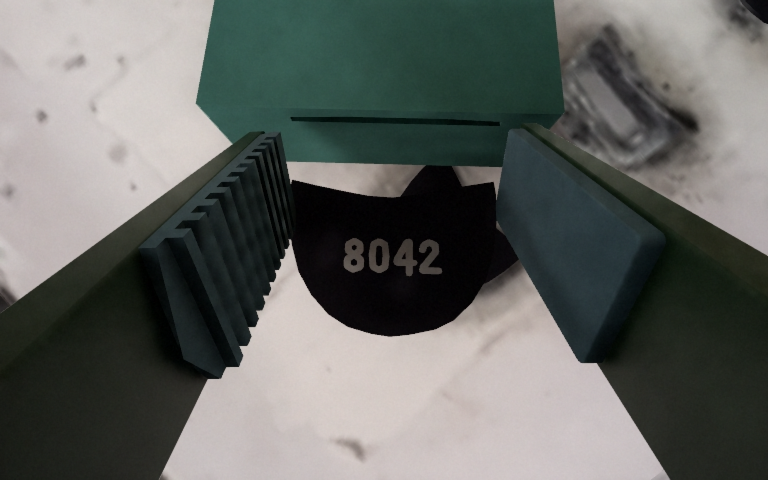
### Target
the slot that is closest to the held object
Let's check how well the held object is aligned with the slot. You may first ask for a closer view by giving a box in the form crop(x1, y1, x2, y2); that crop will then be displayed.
crop(210, 90, 550, 430)
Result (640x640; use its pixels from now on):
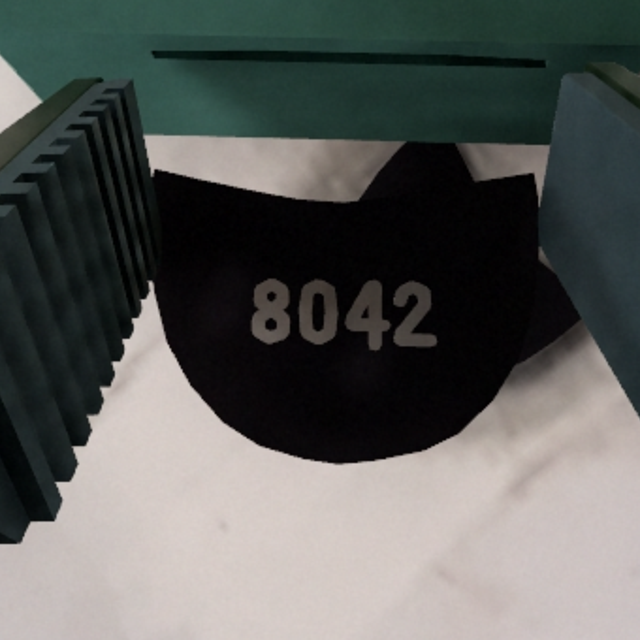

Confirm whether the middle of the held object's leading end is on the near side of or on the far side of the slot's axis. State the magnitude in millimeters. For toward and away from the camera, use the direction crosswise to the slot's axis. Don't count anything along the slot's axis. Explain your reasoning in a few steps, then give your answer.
Leading end at x=343, y=168, slot at x=349, y=57
Gap along the axis ≈ 14.4 mm
Pushed straight in, it lands at x=346, y=75
Its miss has a component of 17.4 px to the far side
Scale that way ≈ 4.0 px/mm
Offset = 17.4 / 4.0 = 4.4 mm
=> far side, 4.4 mm

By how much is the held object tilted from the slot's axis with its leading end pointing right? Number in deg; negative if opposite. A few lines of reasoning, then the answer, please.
Leading end at x=343, y=168
30 mm back along its center line: x=338, y=387
If it were straight, that would be at x=337, y=387
The difference has a component of 0.8 px right
At about 7.61 px/mm, that's 0.8 / 7.61 = 0.1 mm
Its back end leans asin(0.1 / 30) = 0° that way
=> 0

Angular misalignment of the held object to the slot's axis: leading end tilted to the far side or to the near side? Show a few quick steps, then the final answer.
If it were straight, the held object would be seen about 67° from end-on
It's seen about 76° from end-on
Its back end leans 76 - 67 = 9° to the far side, so its leading end points to the near side
=> near side
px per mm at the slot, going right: 7.3
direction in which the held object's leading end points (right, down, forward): [0.03, -1.00, 0.07]
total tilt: 9°
